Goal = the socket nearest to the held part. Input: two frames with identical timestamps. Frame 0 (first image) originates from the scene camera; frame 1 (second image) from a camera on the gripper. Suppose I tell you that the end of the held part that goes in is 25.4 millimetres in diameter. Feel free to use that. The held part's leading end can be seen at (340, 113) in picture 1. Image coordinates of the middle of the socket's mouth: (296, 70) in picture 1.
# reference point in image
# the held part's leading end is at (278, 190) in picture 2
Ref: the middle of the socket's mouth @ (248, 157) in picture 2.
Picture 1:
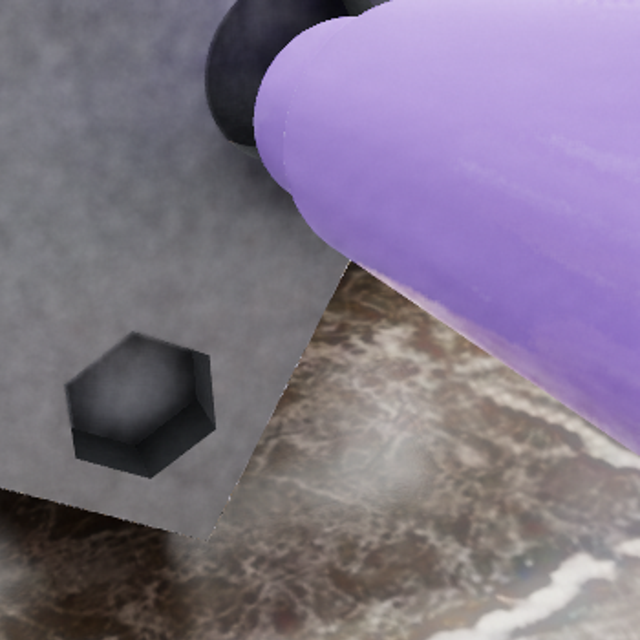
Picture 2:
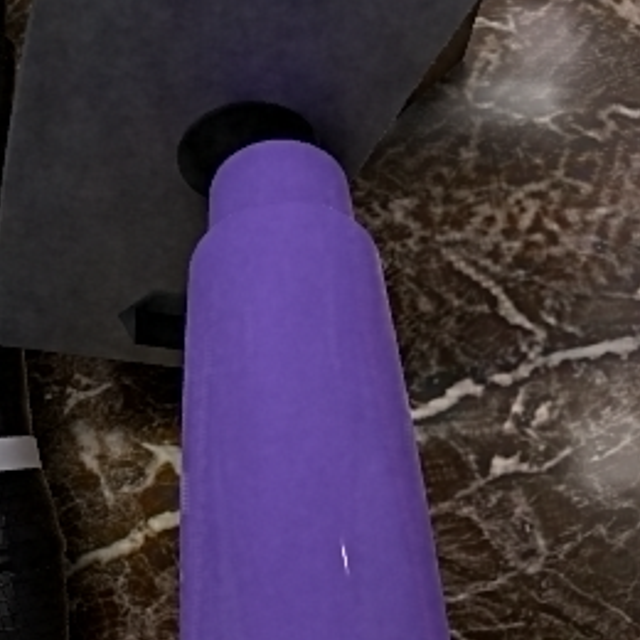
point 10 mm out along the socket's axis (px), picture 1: (325, 82)
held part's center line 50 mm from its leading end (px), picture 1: (559, 182)
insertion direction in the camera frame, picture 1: [-0.16, -0.39, 0.91]
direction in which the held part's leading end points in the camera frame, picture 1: [-0.13, -0.32, 0.94]
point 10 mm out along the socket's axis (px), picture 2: (251, 194)
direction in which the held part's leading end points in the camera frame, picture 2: [-0.08, -0.87, 0.49]
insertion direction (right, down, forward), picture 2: [-0.10, -0.90, 0.42]
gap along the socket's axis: 4 mm
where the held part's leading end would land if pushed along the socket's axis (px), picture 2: (277, 176)
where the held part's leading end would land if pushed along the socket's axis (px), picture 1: (329, 107)
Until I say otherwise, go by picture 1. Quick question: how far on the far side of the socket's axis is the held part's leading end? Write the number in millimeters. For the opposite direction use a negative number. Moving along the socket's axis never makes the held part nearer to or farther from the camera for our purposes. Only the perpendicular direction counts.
7
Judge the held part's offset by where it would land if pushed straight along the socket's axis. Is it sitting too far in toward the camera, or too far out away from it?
Too far out away from it
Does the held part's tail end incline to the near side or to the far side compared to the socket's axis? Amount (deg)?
near side, 3°
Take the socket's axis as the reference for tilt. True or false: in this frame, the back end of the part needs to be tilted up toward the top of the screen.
False
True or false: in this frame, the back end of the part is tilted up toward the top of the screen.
True
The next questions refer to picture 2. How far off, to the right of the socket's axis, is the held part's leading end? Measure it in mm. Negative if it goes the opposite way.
5
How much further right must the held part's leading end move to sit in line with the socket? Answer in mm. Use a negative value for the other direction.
-5
